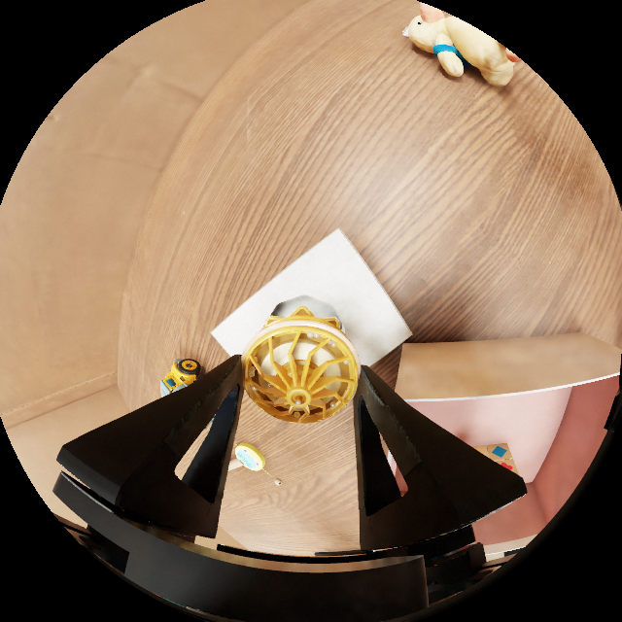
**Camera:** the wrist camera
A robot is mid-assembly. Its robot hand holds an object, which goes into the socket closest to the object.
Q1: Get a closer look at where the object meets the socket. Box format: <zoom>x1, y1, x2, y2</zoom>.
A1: <zoom>200, 230, 380, 410</zoom>
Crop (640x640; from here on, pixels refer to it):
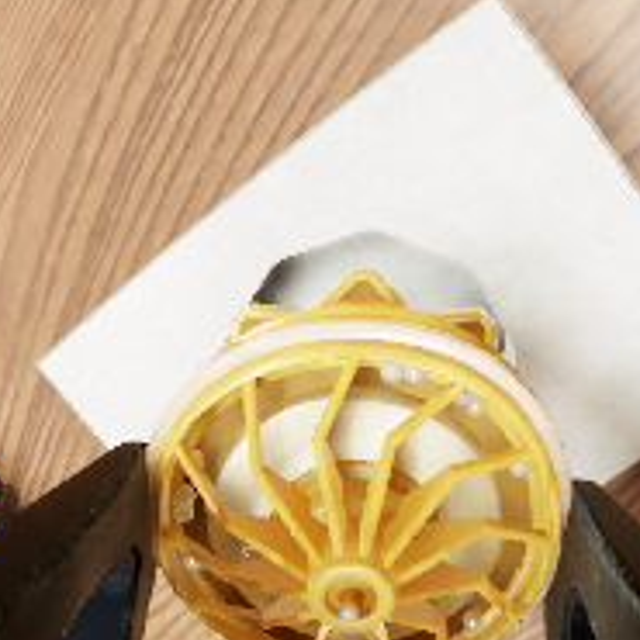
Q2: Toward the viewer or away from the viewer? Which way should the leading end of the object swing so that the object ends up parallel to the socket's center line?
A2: Away
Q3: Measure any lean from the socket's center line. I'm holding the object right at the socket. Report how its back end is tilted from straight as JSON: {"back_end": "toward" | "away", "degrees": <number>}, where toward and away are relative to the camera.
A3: {"back_end": "away", "degrees": 4}
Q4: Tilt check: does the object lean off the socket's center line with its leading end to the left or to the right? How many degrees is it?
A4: 0 degrees
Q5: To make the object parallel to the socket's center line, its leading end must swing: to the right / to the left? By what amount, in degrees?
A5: 0 degrees
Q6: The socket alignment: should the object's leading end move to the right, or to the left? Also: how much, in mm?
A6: 0 mm
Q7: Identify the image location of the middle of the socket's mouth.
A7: (368, 376)
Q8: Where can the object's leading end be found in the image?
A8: (361, 441)
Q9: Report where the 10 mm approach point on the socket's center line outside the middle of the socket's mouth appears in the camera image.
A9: (367, 396)
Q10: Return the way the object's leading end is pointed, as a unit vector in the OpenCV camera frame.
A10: [0.01, -0.28, 0.96]
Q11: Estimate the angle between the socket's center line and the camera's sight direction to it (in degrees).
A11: 19 degrees
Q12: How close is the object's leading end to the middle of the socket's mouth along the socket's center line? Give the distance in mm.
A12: 29 mm
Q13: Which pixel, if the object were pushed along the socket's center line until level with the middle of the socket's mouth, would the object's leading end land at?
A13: (366, 376)
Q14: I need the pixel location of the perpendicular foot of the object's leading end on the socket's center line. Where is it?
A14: (364, 440)
